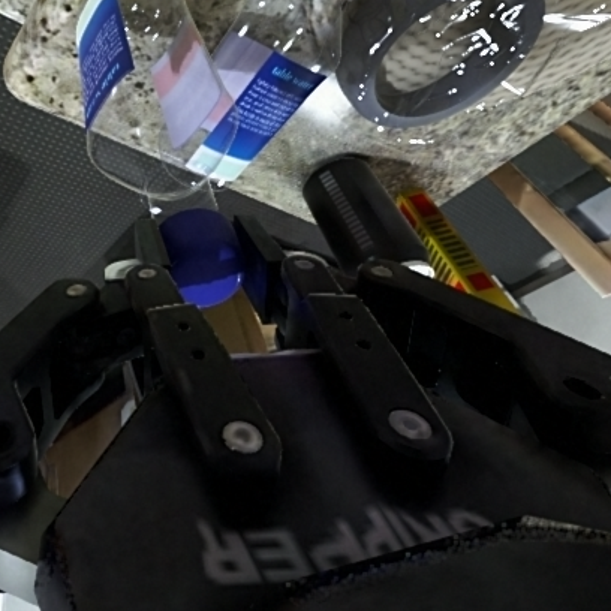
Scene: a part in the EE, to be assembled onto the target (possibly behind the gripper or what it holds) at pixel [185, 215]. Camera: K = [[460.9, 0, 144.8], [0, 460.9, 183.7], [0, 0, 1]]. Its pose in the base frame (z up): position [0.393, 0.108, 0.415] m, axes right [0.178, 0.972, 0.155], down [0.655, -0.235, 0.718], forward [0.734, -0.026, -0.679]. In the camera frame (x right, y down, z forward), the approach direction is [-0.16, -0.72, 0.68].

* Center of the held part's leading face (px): (192, 241)
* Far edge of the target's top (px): (190, 234)
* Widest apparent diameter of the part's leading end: 85 px
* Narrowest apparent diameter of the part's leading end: 64 px
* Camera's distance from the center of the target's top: 17.8 cm
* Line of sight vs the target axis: 52°
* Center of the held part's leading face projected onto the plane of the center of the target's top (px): (185, 216)
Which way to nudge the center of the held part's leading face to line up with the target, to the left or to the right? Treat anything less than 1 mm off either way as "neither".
neither
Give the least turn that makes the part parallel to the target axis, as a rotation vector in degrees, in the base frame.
[-1, 13, 0]
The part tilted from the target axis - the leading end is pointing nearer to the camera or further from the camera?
Further
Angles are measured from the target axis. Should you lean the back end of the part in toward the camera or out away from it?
away
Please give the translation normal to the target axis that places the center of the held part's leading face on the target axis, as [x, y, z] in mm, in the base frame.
[-0.2, 0.1, 0.0]
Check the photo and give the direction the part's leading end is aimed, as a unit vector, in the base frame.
[0.23, 0.01, -0.97]
